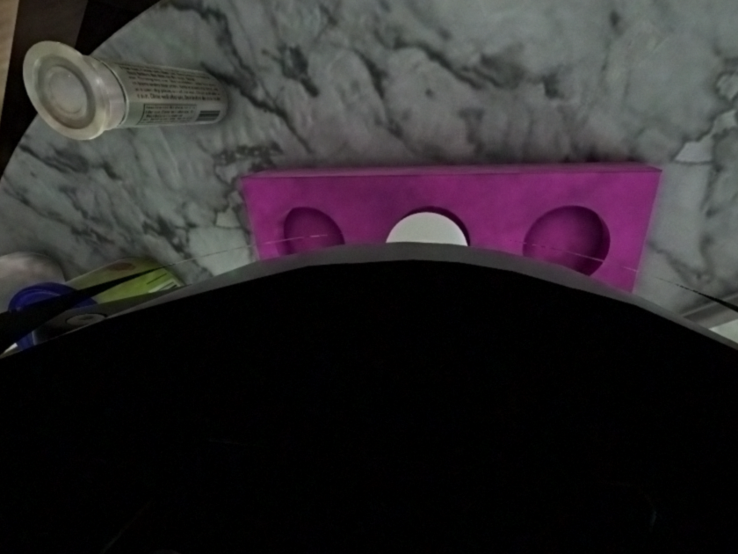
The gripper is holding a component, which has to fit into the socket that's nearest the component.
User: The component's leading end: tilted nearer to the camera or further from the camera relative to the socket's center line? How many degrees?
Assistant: 2° further
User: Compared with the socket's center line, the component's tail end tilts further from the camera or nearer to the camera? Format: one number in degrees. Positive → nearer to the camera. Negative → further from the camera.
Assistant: 2
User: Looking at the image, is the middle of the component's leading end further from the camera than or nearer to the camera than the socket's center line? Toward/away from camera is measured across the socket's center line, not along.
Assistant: nearer
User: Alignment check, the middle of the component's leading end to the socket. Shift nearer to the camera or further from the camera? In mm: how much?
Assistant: 1.7 mm further
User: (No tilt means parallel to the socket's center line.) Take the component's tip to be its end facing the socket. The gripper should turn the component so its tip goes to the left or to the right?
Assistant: So the tip goes to the right.
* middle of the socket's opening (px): [430, 245]
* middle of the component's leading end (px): [426, 252]
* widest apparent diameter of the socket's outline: 78 px
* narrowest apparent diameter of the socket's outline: 74 px
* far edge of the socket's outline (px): [418, 278]
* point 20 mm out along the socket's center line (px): [426, 257]
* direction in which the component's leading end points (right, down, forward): [0.05, -0.44, 0.90]
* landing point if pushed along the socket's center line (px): [429, 242]
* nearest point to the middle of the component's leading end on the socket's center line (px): [426, 256]
